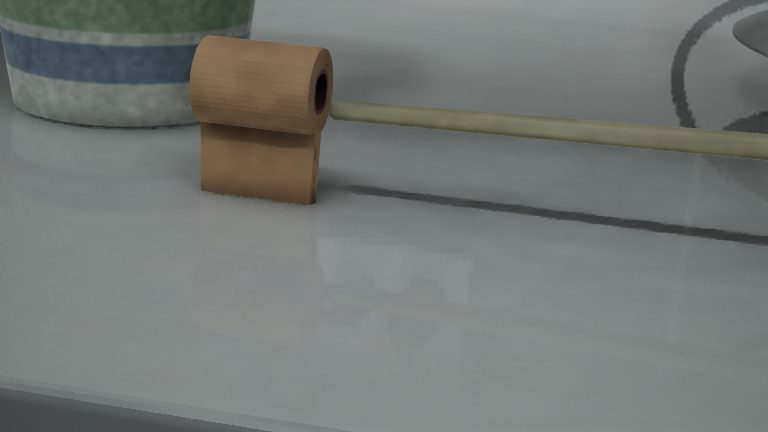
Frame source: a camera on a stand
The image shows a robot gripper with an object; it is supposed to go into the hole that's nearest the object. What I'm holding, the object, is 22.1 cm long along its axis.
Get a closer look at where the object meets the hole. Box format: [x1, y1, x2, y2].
[280, 0, 470, 190]
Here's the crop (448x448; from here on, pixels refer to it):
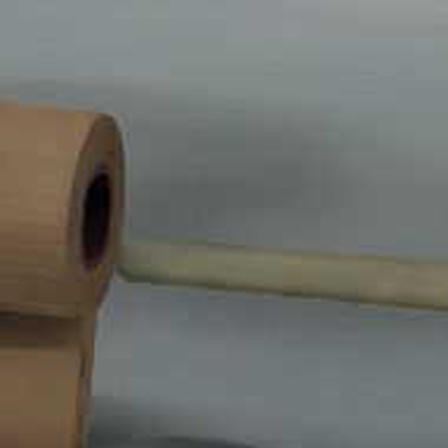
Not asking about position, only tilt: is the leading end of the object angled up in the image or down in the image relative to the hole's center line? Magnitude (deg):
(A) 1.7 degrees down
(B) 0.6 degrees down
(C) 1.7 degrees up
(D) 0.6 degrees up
A
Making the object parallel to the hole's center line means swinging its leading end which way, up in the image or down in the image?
up
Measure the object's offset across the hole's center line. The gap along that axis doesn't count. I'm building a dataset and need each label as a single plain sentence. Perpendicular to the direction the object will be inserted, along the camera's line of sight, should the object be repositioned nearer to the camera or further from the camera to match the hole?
It should be repositioned nearer to the camera.
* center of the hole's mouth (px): (96, 216)
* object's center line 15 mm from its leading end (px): (298, 273)
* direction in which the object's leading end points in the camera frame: [-0.97, -0.10, 0.21]
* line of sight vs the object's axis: 74.4 degrees
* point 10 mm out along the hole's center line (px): (213, 230)
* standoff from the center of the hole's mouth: 2 mm
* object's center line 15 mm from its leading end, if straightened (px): (297, 279)
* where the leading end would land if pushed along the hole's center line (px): (96, 255)
